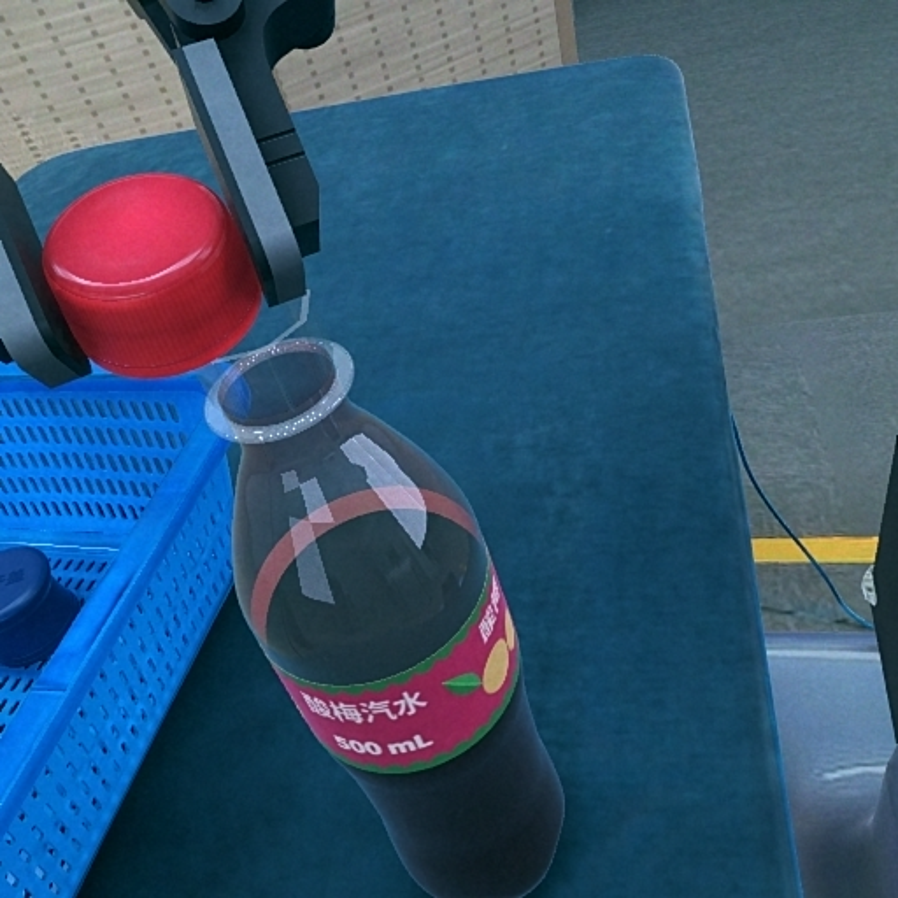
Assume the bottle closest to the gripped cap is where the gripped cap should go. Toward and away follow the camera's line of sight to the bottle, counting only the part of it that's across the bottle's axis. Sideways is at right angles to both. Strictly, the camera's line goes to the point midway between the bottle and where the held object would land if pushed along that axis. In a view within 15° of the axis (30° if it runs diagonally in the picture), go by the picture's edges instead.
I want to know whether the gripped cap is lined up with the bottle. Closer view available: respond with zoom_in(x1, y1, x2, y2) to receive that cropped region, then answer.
zoom_in(0, 150, 410, 560)
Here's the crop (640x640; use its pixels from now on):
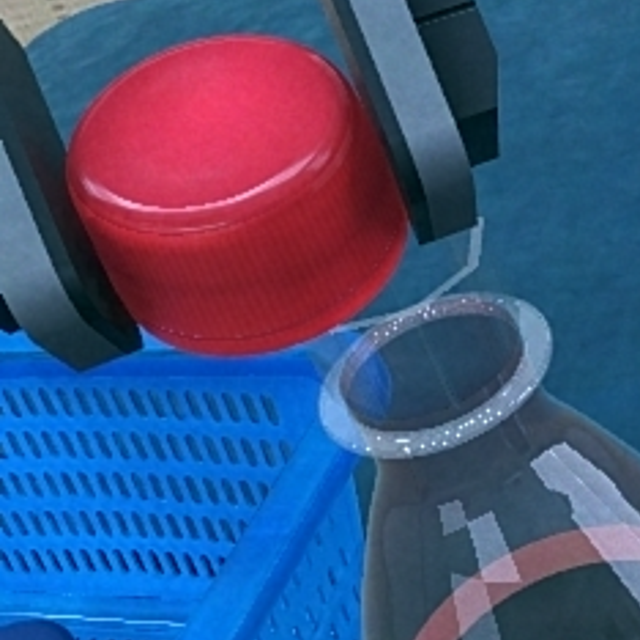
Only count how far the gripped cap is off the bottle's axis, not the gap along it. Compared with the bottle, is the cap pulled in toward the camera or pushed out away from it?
Pulled in
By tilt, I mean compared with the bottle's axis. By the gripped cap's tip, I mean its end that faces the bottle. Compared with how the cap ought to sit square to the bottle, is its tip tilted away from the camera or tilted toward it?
Away from the camera
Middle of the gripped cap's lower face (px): (265, 245)
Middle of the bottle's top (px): (385, 263)
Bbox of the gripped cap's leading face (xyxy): [121, 144, 409, 359]
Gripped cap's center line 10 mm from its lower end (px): (233, 178)
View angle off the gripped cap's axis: 47°
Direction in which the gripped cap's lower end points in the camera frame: [0.07, 0.55, 0.83]
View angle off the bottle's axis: 60°
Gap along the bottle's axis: 13 mm
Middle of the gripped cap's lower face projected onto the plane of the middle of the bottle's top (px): (313, 334)
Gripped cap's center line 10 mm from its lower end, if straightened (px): (224, 167)
